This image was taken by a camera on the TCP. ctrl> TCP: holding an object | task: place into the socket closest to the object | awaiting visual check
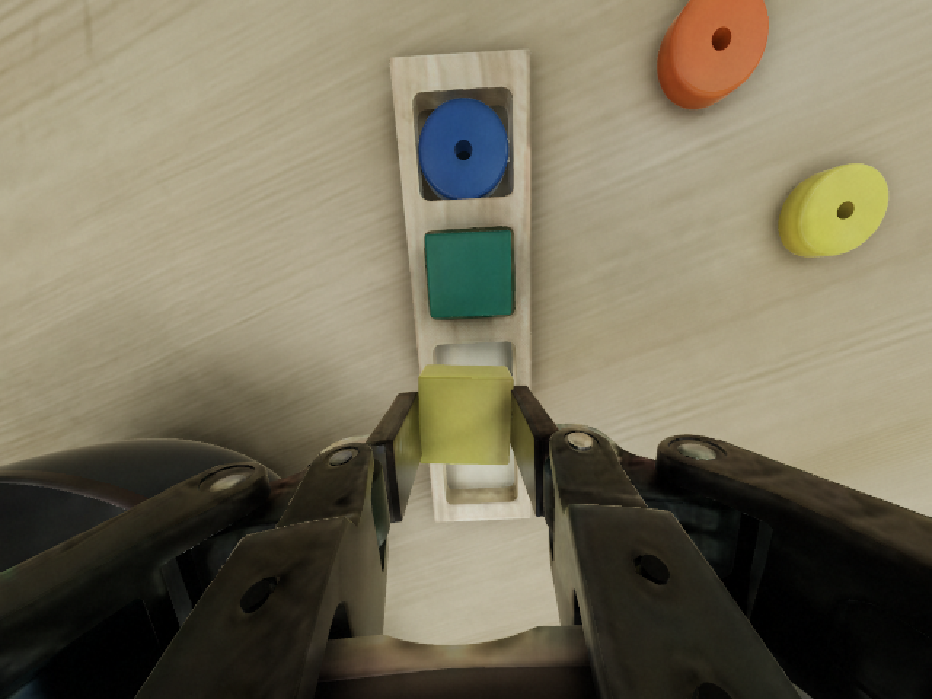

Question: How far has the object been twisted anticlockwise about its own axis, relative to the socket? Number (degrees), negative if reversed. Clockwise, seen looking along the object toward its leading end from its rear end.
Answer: -4.4
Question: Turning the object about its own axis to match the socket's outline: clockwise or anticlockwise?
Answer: Anticlockwise
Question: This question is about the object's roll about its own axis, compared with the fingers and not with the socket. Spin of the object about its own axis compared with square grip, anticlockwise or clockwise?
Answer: Clockwise
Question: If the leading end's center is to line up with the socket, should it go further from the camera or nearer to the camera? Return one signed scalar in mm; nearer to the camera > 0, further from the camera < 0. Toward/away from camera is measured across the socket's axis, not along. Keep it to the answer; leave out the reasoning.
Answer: -0.3
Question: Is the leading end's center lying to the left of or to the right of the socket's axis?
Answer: Left
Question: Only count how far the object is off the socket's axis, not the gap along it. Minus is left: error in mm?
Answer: -5.0 mm
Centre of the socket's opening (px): (475, 381)
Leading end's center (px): (465, 403)
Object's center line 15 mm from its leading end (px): (465, 420)
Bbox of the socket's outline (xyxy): [431, 340, 517, 420]
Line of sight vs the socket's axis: 19.9 deg
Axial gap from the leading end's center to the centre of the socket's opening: 25.9 mm
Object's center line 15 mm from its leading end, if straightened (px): (464, 421)
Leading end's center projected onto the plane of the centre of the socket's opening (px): (465, 381)
